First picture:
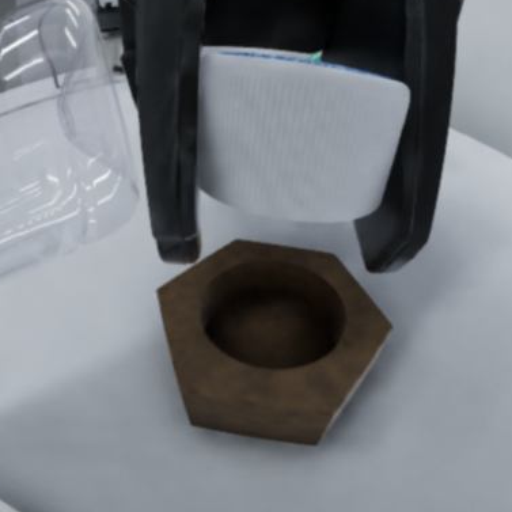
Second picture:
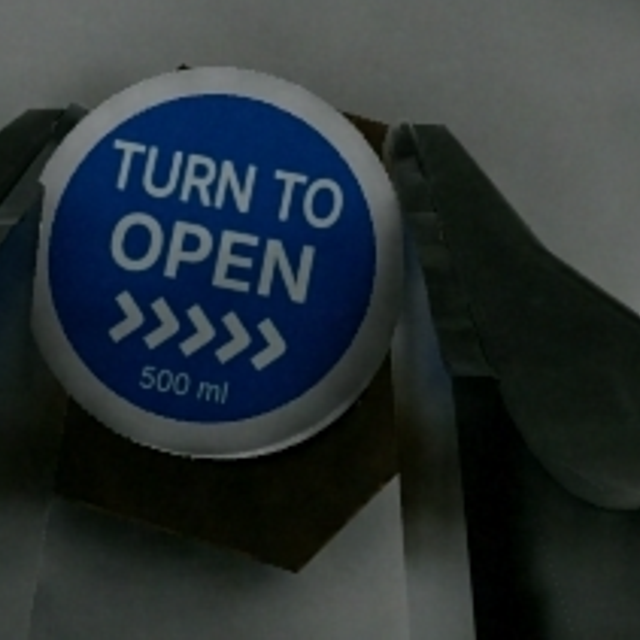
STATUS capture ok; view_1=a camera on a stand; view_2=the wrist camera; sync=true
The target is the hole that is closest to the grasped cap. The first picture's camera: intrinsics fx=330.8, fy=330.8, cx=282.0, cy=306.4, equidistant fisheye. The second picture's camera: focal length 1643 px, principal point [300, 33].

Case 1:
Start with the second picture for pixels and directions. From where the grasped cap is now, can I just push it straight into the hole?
Yes. It's lined up and straight, so slide it straight in.
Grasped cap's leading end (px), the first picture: [288, 175]
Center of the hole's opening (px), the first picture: [273, 306]
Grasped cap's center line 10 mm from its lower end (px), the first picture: [298, 115]
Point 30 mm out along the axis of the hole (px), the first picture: [290, 173]
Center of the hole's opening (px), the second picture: [237, 308]
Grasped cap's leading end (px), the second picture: [227, 278]
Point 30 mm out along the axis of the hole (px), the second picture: [226, 272]
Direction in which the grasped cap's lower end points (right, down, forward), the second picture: [0.02, 0.25, 0.97]
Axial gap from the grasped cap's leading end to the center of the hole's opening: 29.4 mm
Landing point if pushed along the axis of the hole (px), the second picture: [237, 312]
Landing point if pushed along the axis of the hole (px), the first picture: [272, 305]

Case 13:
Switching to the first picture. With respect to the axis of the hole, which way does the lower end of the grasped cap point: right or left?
Left
